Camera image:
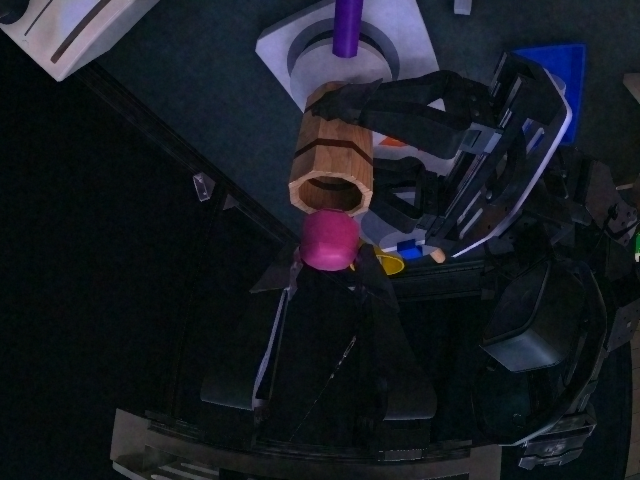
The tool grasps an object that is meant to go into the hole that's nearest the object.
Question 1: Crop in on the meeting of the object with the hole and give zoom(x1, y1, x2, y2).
zoom(230, 140, 380, 290)
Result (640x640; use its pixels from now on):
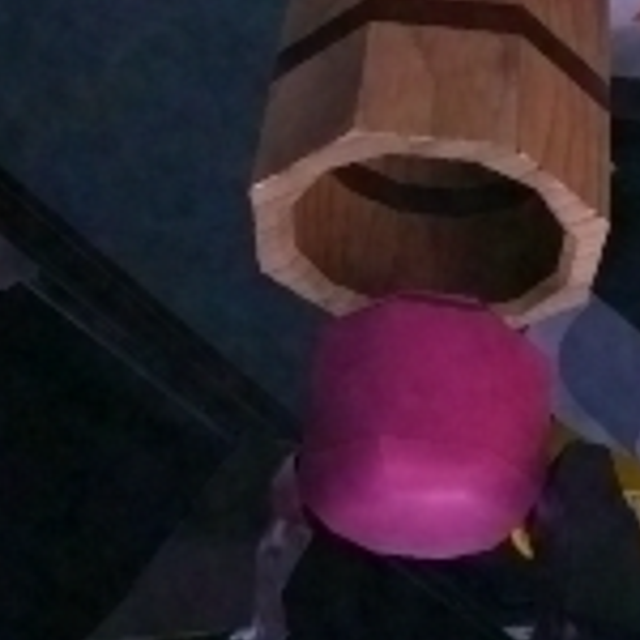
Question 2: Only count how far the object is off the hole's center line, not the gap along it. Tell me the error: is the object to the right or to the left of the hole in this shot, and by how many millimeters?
To the right, 1.8 millimeters
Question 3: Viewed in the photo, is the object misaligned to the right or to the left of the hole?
Right
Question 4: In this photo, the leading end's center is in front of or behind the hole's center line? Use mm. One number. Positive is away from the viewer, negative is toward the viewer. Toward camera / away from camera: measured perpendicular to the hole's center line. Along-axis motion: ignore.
2.4
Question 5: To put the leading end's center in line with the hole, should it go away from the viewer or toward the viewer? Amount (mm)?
2.4 mm toward
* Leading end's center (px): [432, 332]
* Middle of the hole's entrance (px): [425, 248]
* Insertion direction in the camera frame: [0.10, -0.89, 0.44]
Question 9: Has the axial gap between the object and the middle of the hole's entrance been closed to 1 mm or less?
No
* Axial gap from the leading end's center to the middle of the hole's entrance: 10.3 mm
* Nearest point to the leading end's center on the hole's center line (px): [417, 320]
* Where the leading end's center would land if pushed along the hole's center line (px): [439, 261]
